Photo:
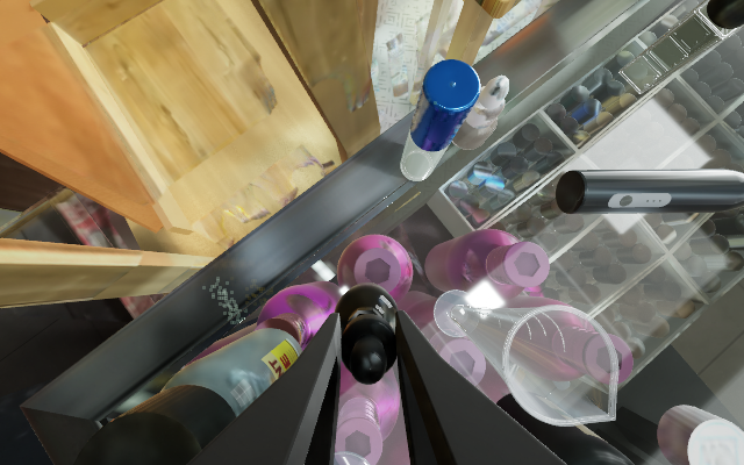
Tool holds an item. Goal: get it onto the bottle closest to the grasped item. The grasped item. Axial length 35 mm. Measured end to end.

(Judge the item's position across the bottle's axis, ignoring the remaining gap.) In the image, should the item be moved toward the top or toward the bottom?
Top
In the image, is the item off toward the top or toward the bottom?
Bottom
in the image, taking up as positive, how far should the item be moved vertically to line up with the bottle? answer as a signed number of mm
+3 mm
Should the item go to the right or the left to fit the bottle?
It should go to the left.
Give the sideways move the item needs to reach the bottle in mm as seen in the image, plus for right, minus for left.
-1 mm
